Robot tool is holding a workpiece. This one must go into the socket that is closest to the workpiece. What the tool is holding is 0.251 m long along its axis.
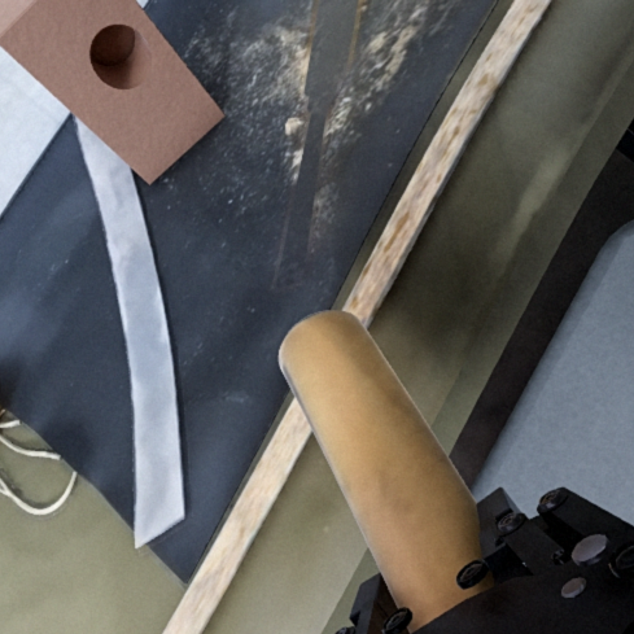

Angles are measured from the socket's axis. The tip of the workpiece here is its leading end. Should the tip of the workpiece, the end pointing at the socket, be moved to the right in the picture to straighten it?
No

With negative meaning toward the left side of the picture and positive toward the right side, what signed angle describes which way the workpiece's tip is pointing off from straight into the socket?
+6°

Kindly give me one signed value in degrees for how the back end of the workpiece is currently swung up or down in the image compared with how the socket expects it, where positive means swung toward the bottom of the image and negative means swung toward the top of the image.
-3°

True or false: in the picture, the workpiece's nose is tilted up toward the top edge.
False

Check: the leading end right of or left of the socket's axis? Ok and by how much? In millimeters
0 mm

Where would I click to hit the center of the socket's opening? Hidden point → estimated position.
(121, 58)

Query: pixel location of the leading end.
(318, 339)

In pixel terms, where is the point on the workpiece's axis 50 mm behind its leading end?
(378, 448)

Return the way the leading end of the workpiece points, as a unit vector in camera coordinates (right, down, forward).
[-0.41, -0.72, 0.55]

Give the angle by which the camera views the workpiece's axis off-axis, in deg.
47 deg

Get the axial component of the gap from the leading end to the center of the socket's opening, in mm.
236 mm

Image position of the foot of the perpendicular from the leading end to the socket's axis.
(319, 338)

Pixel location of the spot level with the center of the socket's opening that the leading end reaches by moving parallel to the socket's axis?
(121, 58)

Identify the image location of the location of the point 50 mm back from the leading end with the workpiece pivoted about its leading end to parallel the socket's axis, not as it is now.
(393, 447)
